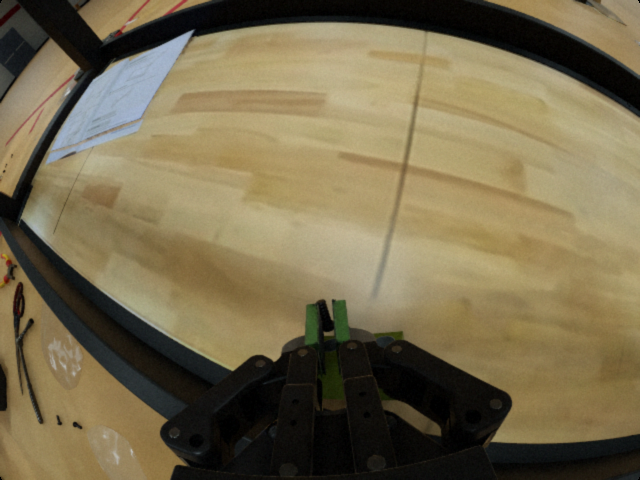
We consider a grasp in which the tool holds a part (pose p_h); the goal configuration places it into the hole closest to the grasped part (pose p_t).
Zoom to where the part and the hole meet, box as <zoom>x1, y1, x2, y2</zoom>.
<zoom>270, 270, 370, 370</zoom>
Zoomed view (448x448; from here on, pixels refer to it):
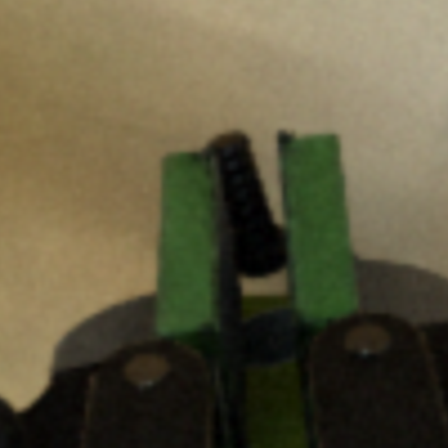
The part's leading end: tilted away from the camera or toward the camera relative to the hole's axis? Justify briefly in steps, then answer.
If it were straight, the part would be seen about 58° from end-on
It's seen about 63° from end-on
Its back end leans 63 - 58 = 5° away from the camera, so its leading end points toward the camera
Answer: toward
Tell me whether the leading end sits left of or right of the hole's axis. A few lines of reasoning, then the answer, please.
Leading end at [266, 267], hole at [272, 336]
Gap along the axis ≈ 10.9 mm
Pushed straight in, it lands at [286, 330]
Its miss has a component of 15.4 px right
Scale that way ≈ 7.28 px/mm
Offset = 15.4 / 7.28 = 2.1 mm
Answer: right
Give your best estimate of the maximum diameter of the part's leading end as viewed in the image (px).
70
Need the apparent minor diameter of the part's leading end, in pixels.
31
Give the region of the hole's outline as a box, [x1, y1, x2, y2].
[228, 309, 317, 365]
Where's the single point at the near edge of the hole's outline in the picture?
[280, 362]
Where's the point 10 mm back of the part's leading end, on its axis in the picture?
[246, 203]
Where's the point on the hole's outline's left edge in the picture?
[228, 350]
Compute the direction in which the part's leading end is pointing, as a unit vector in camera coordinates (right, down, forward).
[0.28, 0.95, 0.14]
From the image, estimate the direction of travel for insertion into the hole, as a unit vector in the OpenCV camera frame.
[0.27, 0.94, 0.23]
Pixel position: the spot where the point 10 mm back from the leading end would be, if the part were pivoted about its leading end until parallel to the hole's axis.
[247, 206]
